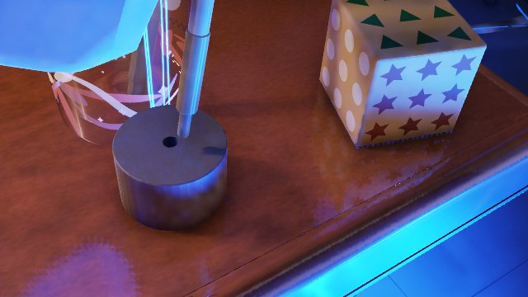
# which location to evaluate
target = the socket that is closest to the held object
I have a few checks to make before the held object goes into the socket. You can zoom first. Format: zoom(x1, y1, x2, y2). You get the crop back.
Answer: zoom(130, 80, 250, 200)
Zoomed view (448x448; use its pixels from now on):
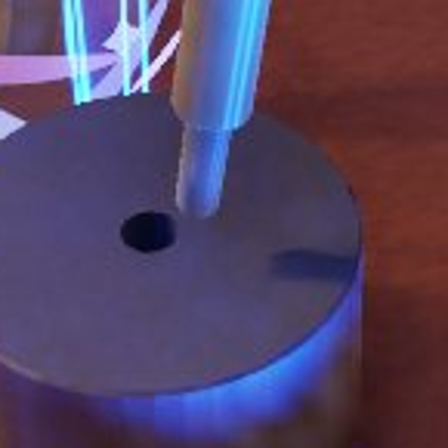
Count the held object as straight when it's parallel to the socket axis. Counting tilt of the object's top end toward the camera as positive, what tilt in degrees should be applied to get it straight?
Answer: 3.1°
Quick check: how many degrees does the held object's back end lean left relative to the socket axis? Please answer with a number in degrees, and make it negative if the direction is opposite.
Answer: -8.8
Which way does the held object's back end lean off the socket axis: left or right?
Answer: right
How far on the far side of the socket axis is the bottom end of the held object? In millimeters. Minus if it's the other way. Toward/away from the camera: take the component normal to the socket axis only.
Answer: -3.5
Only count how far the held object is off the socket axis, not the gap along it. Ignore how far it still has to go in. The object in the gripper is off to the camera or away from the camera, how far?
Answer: To the camera, 3.5 mm.
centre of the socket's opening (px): [149, 231]
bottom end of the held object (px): [196, 205]
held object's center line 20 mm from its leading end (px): [217, 65]
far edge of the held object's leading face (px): [195, 191]
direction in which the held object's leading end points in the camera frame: [-0.20, 0.73, 0.65]
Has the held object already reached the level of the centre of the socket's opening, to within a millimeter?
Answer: no
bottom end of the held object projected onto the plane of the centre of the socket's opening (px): [198, 250]
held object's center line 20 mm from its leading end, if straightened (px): [189, 71]
